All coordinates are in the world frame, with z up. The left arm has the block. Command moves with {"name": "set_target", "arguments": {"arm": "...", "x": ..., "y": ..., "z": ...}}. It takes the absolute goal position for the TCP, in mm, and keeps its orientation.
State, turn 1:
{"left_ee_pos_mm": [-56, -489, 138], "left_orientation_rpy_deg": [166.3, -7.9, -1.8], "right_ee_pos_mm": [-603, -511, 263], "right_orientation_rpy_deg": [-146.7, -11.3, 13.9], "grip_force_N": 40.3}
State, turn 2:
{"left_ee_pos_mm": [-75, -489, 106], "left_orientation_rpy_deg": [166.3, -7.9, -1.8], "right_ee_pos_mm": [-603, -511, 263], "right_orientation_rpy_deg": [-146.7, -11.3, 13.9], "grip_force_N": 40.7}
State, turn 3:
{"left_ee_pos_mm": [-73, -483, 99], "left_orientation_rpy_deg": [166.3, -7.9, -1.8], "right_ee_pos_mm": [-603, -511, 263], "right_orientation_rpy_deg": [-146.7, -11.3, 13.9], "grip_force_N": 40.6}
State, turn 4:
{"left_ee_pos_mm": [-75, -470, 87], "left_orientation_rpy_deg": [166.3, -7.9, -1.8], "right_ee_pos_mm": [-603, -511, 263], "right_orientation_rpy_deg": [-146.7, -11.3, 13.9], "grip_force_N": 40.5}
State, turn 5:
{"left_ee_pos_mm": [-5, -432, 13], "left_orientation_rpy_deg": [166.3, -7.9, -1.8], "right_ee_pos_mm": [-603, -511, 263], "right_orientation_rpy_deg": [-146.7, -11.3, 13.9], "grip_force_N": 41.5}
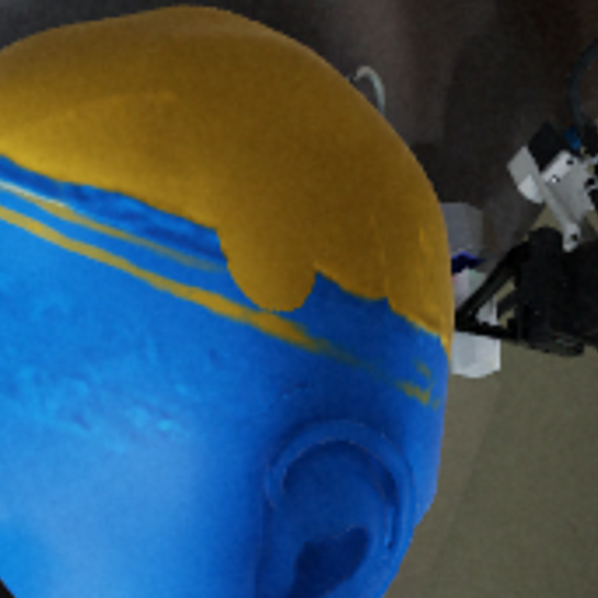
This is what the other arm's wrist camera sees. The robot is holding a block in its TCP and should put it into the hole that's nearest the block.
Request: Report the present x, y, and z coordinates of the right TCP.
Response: [-603, -511, 263]
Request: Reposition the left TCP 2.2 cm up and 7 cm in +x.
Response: {"name": "set_target", "arguments": {"arm": "left", "x": 65, "y": -432, "z": 35}}
